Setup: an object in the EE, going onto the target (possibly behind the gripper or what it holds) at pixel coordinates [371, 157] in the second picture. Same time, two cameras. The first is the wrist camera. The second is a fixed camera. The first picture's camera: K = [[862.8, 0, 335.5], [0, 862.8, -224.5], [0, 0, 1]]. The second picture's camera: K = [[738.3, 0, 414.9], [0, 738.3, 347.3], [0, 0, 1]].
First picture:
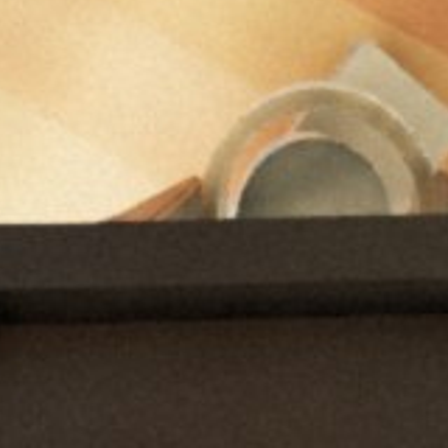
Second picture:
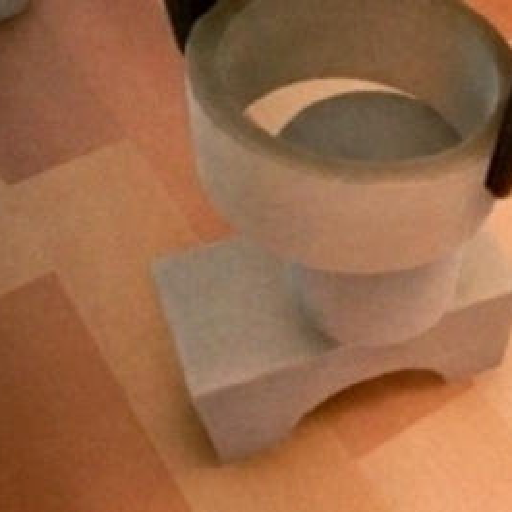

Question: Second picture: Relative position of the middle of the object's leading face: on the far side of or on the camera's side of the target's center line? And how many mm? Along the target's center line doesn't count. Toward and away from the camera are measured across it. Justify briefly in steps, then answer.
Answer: Leading end at (351, 158), target at (371, 157)
Gap along the axis ≈ 3.4 mm
Pushed straight on, it lands at (352, 176)
Its miss has a component of 18.7 px towards the camera
Scale that way ≈ 5.24 px/mm
Offset = 18.7 / 5.24 = 3.6 mm
=> 3.6 mm to the camera's side
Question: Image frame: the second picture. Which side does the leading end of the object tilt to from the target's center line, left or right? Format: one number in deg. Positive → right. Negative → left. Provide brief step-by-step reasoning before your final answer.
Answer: Leading end at (351, 158)
10 mm back along its center line: (358, 97)
If it were straight, that would be at (349, 99)
The difference has a component of 8.6 px right
At about 8.14 px/mm, that's 8.6 / 8.14 = 1.1 mm
Its back end leans asin(1.1 / 10) = 6° that way, so its leading end points left
=> -6
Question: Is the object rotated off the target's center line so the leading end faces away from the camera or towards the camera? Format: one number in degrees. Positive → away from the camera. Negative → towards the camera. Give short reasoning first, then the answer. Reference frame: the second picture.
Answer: Leading end at (351, 158)
10 mm back along its center line: (358, 97)
If it were straight, that would be at (349, 99)
The difference has a component of 2.1 px away from the camera
At about 5.57 px/mm, that's 2.1 / 5.57 = 0.4 mm
Its back end leans asin(0.4 / 10) = 2° that way, so its leading end points towards the camera
=> -2
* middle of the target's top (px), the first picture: (314, 223)
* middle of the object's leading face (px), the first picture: (319, 198)
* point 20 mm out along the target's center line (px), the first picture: (323, 241)
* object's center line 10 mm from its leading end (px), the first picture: (319, 211)
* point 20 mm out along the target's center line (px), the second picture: (370, 33)
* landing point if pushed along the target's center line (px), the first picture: (317, 196)
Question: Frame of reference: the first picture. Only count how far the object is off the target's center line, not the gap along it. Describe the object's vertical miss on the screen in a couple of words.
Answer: Too far up
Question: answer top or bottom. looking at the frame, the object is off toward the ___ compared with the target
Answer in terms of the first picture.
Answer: top
